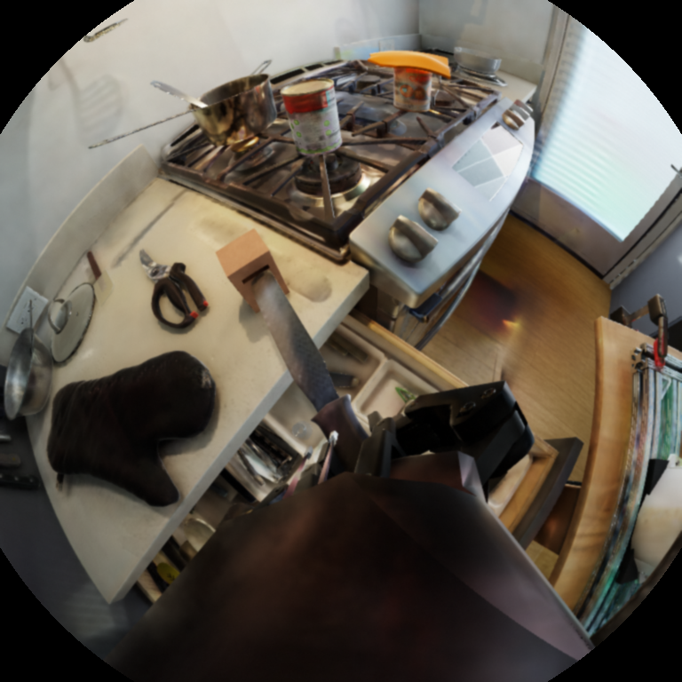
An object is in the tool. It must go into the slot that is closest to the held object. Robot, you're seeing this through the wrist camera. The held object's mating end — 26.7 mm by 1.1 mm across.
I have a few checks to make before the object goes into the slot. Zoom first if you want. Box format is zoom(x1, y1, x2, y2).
zoom(210, 240, 330, 360)
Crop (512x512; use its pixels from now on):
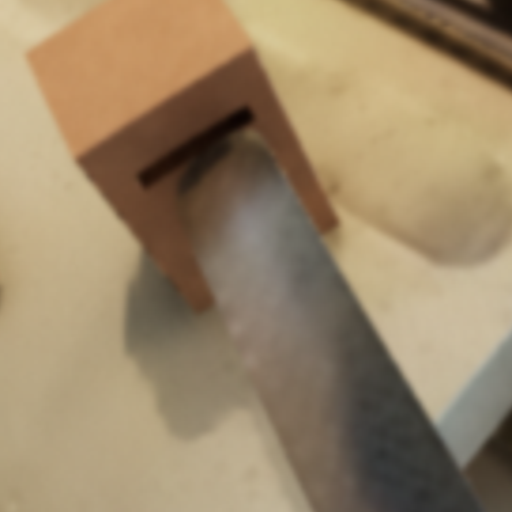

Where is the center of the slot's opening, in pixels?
x=194, y=146

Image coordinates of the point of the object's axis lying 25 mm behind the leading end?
x=238, y=213

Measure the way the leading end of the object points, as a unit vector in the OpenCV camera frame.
[-0.49, -0.71, 0.51]

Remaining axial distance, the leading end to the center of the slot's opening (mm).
1.7 mm

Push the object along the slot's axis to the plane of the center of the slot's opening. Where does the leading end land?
x=203, y=146

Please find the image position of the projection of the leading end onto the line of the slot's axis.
x=197, y=151

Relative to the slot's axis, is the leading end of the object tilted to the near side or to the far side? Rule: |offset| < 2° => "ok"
far side

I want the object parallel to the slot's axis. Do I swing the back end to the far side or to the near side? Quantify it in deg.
10° to the far side

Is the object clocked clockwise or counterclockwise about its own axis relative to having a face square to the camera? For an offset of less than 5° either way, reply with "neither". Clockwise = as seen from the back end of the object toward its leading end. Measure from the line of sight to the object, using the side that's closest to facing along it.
counterclockwise

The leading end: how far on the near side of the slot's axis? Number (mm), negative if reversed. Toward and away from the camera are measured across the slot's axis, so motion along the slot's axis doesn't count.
-1.6

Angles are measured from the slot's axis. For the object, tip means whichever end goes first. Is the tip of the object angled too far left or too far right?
Too far right

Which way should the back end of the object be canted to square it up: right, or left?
It should be canted right.

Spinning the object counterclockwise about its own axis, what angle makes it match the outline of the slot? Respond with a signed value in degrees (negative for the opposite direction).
-13

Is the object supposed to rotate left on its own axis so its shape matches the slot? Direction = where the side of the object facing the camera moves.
no
